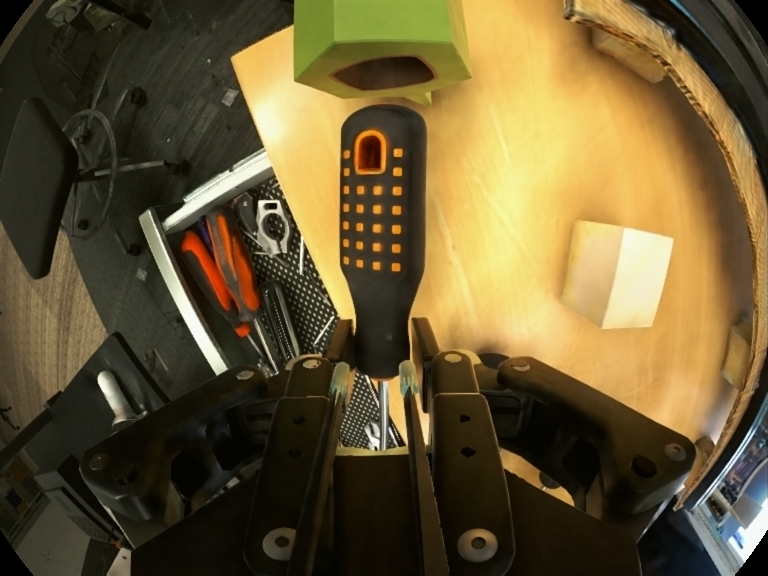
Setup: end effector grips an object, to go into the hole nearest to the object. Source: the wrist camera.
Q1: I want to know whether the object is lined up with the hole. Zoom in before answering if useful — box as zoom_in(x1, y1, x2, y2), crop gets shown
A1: zoom_in(220, 10, 570, 360)
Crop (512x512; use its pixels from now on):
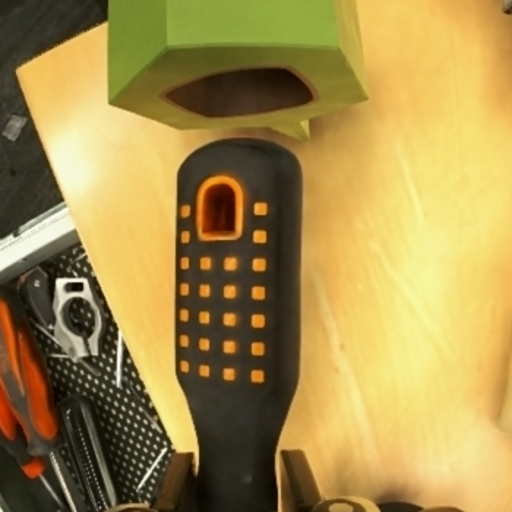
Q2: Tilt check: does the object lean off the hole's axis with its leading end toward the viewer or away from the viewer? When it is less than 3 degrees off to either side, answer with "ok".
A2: ok
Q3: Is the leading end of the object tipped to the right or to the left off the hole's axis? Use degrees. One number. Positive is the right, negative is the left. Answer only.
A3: 3.5
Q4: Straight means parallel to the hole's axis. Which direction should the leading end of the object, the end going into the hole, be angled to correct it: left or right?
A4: left
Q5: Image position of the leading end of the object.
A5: x=242, y=138
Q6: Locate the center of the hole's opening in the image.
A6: x=241, y=95
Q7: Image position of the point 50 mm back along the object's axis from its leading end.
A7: x=241, y=333
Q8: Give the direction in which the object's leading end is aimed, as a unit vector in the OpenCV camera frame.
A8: [0.01, -0.96, -0.28]
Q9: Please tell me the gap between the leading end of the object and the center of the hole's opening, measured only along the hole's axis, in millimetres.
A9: 11 mm
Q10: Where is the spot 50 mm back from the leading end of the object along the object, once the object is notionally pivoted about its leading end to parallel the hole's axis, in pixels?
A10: x=253, y=332
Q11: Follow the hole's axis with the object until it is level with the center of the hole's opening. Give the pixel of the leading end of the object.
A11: x=240, y=99
